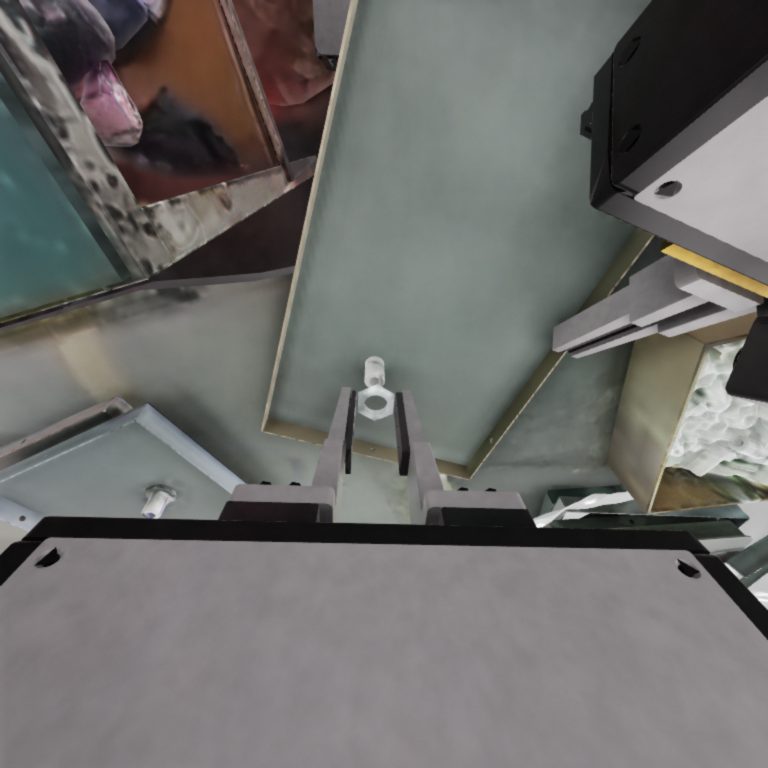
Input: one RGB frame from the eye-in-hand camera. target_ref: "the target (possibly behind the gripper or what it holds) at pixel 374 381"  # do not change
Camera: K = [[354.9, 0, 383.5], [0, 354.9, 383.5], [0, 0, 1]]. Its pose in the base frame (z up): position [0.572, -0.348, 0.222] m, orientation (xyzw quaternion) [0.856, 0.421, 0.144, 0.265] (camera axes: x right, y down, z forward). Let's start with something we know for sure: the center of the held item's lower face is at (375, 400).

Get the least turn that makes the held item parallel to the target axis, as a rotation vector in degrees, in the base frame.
[1, 3, 0]
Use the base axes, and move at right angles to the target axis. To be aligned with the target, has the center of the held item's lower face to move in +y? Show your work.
Move right ≈ -0.6 mm, along [0.61, 0.79, 0.00]
Move away from the camera ≈ 2.8 mm, along [0.79, -0.61, 0.00]
y: -0.6 × 0.79 + 2.8 × -0.61 = -2.2 mm
So: no
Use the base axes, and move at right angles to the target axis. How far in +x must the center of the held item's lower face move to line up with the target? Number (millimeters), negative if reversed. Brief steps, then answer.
Move right ≈ -0.6 mm, along [0.61, 0.79, 0.00]
Move away from the camera ≈ 2.8 mm, along [0.79, -0.61, 0.00]
x: -0.6 × 0.61 + 2.8 × 0.79 = 1.8 mm
So: 1.8
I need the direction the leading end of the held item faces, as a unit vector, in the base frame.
[0.05, -0.02, -1.00]
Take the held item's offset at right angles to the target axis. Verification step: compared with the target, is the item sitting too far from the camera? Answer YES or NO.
NO
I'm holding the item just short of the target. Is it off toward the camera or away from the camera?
It's off toward the camera.
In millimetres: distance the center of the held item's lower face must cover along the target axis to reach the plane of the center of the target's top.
20.5 mm
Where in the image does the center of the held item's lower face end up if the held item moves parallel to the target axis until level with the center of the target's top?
(375, 377)
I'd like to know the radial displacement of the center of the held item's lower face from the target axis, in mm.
2.9 mm
